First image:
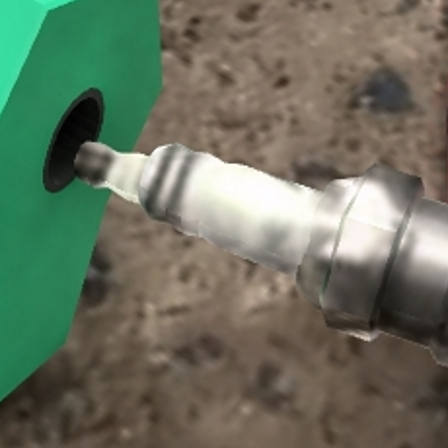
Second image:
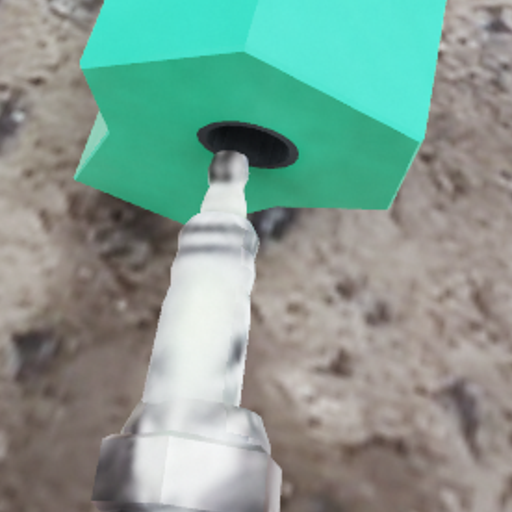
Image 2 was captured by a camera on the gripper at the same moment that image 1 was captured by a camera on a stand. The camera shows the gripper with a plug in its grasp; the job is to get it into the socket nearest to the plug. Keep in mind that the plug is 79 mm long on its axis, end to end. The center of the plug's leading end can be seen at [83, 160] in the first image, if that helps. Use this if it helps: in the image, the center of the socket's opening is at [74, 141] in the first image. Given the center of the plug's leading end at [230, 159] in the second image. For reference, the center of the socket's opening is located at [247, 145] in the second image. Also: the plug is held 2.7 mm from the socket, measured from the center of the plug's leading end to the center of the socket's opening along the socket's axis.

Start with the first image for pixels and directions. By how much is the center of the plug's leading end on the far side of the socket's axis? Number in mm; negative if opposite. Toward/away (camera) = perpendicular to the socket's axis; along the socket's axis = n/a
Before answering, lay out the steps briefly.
The first image: leading end at [83, 160], socket at [74, 141]
The second image: leading end at [230, 159], socket at [247, 145]
Let g be the gap along the axis, d the offset away from the first image's camera, and s the offset downward in the first image
s ≈ 1.8 mm
In the first image it looks 2.2 mm out along the axis: 0.92 g + 0.39 d = 2.2
In the second image it looks -1.9 mm across the axis (right is positive): 0.55 d - 0.83 s = -1.9
Solving: g = 2.7 mm, d = -0.7 mm
Answer: -0.7
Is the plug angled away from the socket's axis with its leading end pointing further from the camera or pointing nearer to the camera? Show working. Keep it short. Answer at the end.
If it were straight, the plug would be seen about 68° from end-on
It's seen about 65° from end-on
Its rear end leans 68 - 65 = 3° nearer to the camera, so its leading end points further from the camera
Answer: further
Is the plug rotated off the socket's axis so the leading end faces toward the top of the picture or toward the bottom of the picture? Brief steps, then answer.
Leading end at [83, 160]
50 mm back along its center line: [427, 270]
If it were straight, that would be at [400, 332]
The difference has a component of 66.2 px toward the top of the picture
At about 7.73 px/mm, that's 66.2 / 7.73 = 8.6 mm
Its rear end leans asin(8.6 / 50) = 10° that way, so its leading end points toward the bottom of the picture
Answer: down
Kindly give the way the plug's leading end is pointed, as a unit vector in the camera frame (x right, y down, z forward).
[-0.92, -0.32, 0.22]
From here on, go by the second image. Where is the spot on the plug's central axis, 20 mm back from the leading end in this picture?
[209, 291]
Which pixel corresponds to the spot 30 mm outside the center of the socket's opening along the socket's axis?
[190, 352]
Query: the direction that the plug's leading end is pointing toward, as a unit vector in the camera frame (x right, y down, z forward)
[0.12, -0.83, 0.55]
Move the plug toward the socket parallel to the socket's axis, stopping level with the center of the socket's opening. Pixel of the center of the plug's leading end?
[234, 143]
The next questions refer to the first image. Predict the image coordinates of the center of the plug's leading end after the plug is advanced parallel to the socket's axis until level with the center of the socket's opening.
[66, 151]
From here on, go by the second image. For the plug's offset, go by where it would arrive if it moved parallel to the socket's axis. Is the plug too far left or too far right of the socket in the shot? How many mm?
Left, 1.9 mm
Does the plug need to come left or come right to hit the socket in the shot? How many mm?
Right, 1.9 mm
